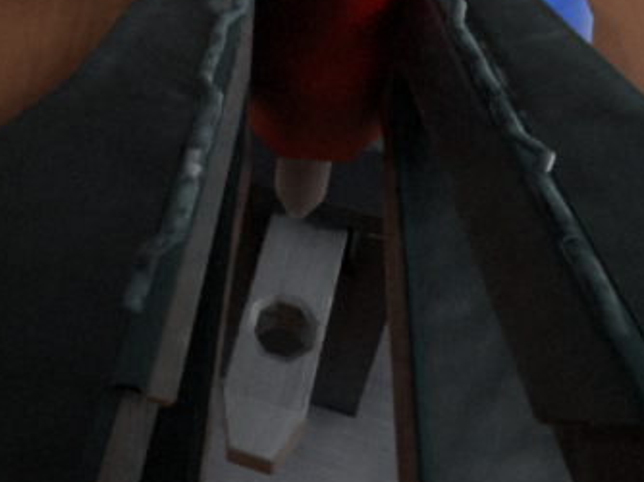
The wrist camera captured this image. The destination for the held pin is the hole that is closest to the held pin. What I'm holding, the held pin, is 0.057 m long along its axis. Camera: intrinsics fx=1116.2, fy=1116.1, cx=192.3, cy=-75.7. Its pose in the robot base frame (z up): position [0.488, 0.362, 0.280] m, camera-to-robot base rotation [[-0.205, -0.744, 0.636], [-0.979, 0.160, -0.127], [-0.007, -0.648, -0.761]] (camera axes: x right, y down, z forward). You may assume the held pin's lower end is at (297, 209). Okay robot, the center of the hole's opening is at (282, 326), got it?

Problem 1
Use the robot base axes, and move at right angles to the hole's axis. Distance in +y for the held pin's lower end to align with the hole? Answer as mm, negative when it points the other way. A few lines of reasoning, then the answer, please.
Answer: Move right ≈ 0.2 mm, along [-0.39, -0.92, 0.00]
Move away from the camera ≈ -2.8 mm, along [0.92, -0.39, 0.00]
y: 0.2 × -0.92 + -2.8 × -0.39 = 0.9 mm
So: 0.9
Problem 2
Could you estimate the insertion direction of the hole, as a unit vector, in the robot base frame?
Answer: [0.00, 0.00, -1.00]
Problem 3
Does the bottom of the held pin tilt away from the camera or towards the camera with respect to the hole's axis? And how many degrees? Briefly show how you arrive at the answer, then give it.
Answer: If it were straight, the held pin would be seen about 27° from end-on
It's seen about 24° from end-on
Its back end leans 27 - 24 = 3° towards the camera, so its bottom points away from the camera
So: Away, 3°
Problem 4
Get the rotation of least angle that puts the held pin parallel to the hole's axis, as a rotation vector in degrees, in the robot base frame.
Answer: [1, 3, 0]
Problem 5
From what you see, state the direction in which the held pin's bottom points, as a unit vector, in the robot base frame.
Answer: [0.04, -0.02, -1.00]
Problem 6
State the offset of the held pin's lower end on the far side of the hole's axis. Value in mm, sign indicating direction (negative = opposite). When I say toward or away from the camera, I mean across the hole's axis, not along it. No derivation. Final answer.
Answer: 2.8
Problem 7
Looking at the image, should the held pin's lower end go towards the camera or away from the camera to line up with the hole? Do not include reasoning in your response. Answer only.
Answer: Towards
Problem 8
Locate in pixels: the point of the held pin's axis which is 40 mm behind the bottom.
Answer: (325, 18)
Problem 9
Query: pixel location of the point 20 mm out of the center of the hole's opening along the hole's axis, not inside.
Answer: (291, 262)
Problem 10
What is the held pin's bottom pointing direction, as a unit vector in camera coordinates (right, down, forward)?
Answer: [0.01, 0.61, 0.79]
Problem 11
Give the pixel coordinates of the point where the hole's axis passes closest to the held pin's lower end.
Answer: (296, 231)
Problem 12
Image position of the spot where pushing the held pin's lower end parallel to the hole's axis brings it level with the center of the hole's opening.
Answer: (283, 305)
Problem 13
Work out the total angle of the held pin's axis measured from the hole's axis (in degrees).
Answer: 3°
